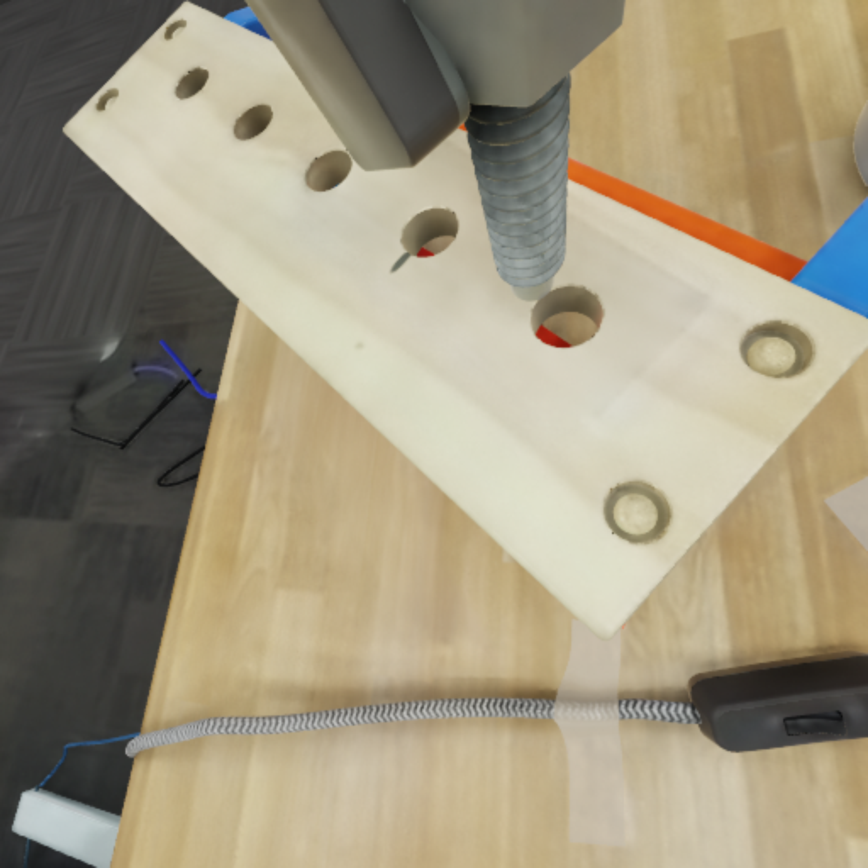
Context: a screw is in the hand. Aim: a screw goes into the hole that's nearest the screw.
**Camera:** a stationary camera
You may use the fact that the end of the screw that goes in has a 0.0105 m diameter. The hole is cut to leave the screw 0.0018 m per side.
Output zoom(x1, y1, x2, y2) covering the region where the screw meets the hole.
zoom(410, 90, 770, 450)
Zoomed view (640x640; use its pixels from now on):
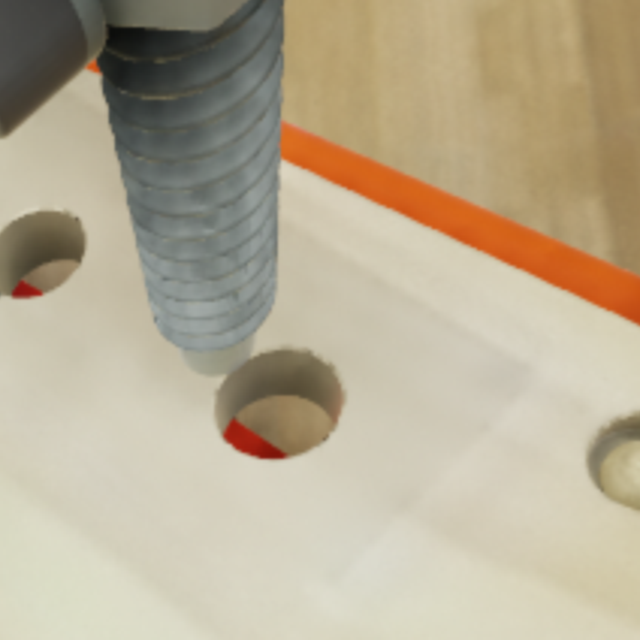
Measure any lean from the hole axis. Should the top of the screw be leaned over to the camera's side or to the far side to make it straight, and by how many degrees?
To the far side, 3 degrees.
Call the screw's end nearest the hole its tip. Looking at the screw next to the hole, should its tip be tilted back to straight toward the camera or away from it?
Its tip should be tilted back toward the camera.
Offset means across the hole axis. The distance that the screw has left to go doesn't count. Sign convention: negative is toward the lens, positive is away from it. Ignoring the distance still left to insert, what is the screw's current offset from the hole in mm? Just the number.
-1.1
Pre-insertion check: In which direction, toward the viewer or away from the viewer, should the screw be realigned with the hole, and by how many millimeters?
Away from the viewer, 1.1 mm
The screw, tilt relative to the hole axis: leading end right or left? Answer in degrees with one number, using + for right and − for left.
-1
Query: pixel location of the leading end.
(216, 345)
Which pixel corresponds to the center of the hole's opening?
(277, 402)
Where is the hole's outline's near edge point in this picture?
(282, 458)
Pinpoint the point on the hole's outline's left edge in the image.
(213, 410)
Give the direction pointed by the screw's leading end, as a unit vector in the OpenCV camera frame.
[0.26, 0.23, 0.94]
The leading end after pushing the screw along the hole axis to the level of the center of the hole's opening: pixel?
(226, 417)
